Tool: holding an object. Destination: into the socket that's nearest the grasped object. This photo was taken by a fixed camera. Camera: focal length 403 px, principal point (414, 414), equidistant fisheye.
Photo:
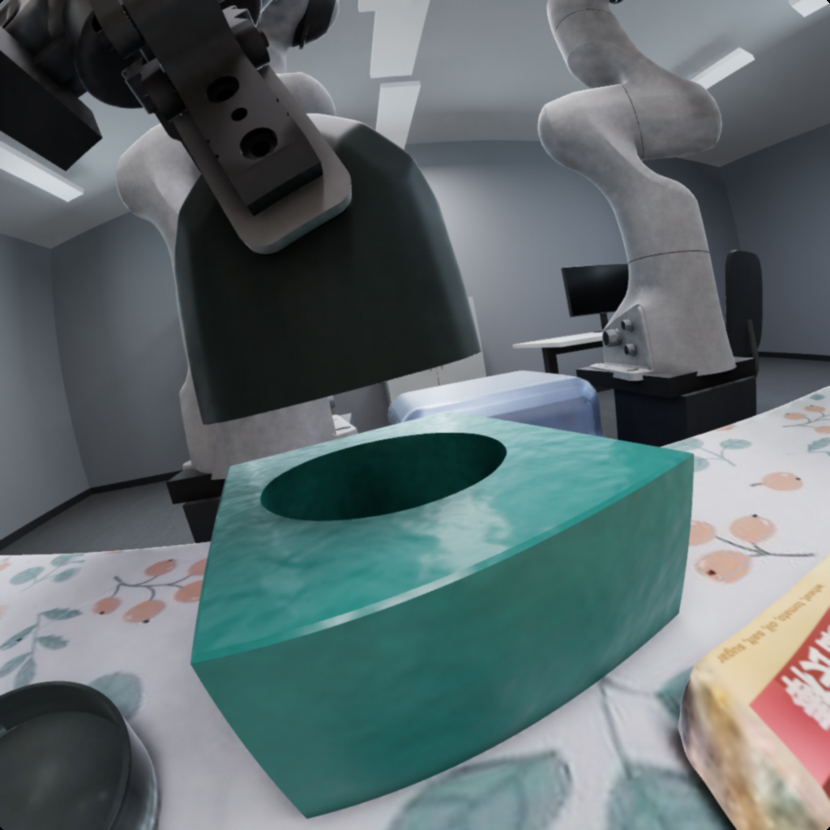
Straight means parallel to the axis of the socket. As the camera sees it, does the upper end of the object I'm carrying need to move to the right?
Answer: Yes
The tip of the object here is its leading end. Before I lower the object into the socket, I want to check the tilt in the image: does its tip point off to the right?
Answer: Yes
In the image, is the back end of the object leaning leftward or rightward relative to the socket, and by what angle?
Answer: Leftward, 3°
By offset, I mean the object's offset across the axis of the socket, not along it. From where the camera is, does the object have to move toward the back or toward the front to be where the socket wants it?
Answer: back
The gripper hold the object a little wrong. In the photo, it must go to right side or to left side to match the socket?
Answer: Right side
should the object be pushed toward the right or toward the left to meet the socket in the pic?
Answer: toward the right
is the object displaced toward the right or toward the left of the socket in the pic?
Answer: toward the left
